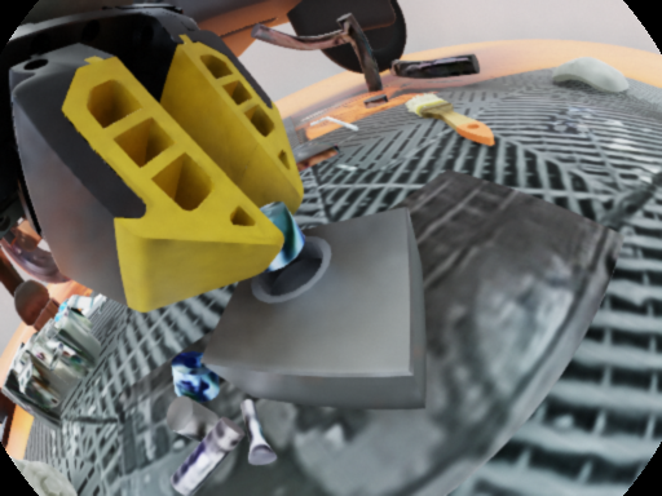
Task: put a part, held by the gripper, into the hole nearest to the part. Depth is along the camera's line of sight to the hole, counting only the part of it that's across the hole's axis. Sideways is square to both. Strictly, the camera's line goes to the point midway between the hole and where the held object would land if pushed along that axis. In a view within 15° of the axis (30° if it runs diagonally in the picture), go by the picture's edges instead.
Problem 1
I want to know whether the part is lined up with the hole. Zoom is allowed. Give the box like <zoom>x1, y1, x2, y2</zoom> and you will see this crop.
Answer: <zoom>220, 200, 350, 330</zoom>
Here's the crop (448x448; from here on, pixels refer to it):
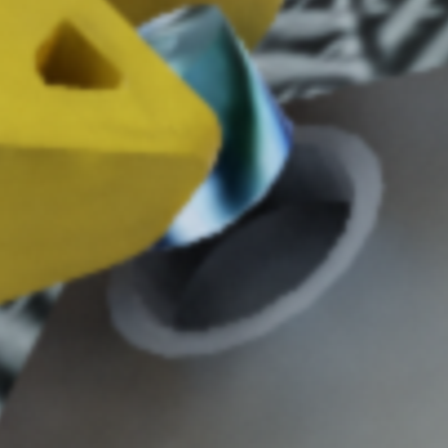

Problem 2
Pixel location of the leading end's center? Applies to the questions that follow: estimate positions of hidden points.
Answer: (209,183)

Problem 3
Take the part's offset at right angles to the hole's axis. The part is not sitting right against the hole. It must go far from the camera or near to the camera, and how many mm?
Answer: Near to the camera, by 1.8 mm.

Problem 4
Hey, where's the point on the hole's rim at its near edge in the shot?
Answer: (283,297)

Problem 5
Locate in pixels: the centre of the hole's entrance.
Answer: (238,230)

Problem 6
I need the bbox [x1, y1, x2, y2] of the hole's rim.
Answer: [130, 143, 355, 331]

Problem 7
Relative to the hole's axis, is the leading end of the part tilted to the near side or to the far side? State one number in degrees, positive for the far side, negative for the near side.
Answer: -4

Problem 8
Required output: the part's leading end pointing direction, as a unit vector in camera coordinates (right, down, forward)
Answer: [0.42, 0.74, 0.52]

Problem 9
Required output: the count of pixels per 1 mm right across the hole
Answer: 11.0

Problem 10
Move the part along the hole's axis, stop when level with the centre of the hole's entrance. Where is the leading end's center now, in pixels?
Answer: (233,220)

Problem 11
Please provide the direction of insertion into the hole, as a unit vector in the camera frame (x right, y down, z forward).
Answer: [0.38, 0.72, 0.58]

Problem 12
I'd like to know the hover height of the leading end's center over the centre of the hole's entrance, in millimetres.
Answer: 4.7 mm

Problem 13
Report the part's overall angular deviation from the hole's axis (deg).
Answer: 4 degrees
